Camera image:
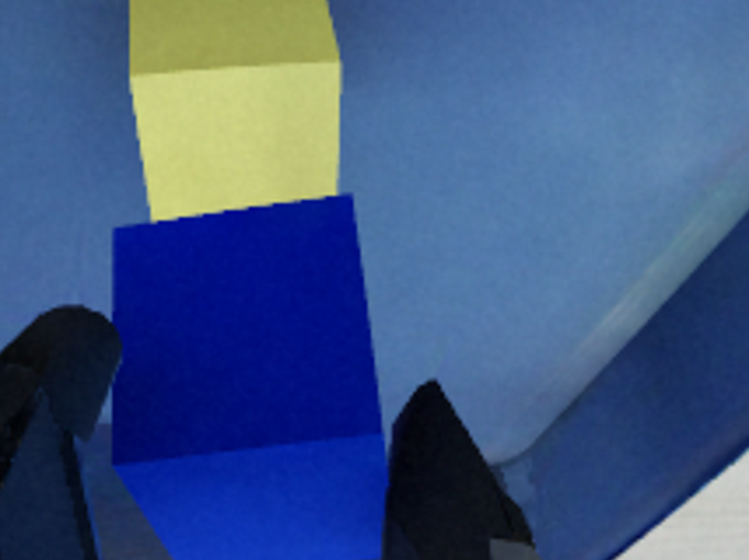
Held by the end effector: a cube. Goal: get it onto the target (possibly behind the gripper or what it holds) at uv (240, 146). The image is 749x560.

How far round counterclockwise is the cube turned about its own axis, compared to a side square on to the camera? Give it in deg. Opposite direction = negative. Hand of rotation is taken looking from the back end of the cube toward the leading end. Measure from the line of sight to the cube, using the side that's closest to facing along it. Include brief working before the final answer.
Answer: Across its leading end, its midline runs from [150, 310] to [363, 282]
Square to the camera, that would run from [148, 304] to [363, 289]
So it's rolled about 7° counterclockwise
Final answer: 7

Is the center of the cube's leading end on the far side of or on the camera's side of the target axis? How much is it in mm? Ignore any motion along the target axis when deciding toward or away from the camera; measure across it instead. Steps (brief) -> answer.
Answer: Leading end at [255, 295], target at [240, 146]
Gap along the axis ≈ 26.3 mm
Pushed straight on, it lands at [242, 155]
Its miss has a component of 8.7 px away from the camera
Scale that way ≈ 5.22 px/mm
Offset = 8.7 / 5.22 = 1.7 mm
Final answer: 1.7 mm to the far side

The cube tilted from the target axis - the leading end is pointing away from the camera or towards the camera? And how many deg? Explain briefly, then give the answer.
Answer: If it were straight, the cube would be seen about 50° from end-on
It's seen about 56° from end-on
Its back end leans 56 - 50 = 6° away from the camera, so its leading end points towards the camera
Final answer: 6° towards

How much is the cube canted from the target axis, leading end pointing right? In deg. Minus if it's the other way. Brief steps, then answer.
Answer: Leading end at [255, 295]
30 mm back along its center line: [271, 516]
If it were straight, that would be at [275, 504]
The difference has a component of 4.9 px left
At about 8.98 px/mm, that's 4.9 / 8.98 = 0.5 mm
Its back end leans asin(0.5 / 30) = 1° that way, so its leading end points right
Final answer: 1

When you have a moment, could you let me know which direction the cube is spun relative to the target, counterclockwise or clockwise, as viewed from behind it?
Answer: Counterclockwise

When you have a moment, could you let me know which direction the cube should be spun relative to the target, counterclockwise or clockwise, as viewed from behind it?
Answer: Clockwise

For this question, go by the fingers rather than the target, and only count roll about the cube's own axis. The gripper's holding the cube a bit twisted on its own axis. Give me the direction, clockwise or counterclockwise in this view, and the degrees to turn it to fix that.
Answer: Clockwise, 7°
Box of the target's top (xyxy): [128, 61, 342, 224]
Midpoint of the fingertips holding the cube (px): [253, 443]
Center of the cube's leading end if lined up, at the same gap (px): [253, 287]
